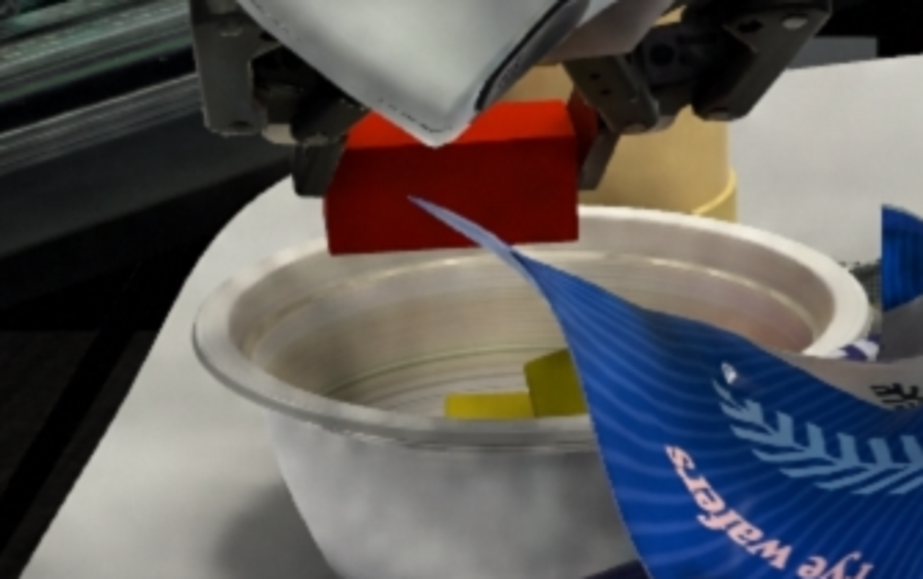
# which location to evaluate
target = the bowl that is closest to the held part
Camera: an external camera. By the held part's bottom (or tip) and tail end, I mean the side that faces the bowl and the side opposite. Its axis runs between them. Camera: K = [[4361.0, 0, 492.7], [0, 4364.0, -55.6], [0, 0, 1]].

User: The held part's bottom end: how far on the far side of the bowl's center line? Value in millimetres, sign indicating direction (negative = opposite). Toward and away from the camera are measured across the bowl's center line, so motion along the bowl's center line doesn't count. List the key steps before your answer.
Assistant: Bottom at (449, 230), bowl at (531, 309)
Gap along the axis ≈ 10.2 mm
Pushed straight in, it lands at (451, 271)
Its miss has a component of 42.0 px away from the camera
Scale that way ≈ 1.4 px/mm
Offset = 42.0 / 1.4 = 30.0 mm
Answer: 30.0

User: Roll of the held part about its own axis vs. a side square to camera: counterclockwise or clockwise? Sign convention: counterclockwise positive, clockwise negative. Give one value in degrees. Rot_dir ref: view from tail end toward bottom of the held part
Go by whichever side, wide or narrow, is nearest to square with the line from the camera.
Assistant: 4

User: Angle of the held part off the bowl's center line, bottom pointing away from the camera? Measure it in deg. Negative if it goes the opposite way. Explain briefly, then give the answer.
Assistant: If it were straight, the held part would be seen about 72° from end-on
It's seen about 71° from end-on
Its tail end leans 72 - 71 = 1° toward the camera, so its bottom points away from the camera
Answer: 1

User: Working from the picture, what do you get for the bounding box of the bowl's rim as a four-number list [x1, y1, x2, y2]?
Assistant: [234, 216, 830, 417]

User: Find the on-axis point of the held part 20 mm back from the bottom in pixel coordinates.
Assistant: (447, 149)

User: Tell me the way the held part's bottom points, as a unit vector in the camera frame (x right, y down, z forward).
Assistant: [0.03, 0.97, 0.26]

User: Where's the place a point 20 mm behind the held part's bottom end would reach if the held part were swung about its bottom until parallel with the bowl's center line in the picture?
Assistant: (446, 149)

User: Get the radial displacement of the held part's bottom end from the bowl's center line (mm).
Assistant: 35.2 mm
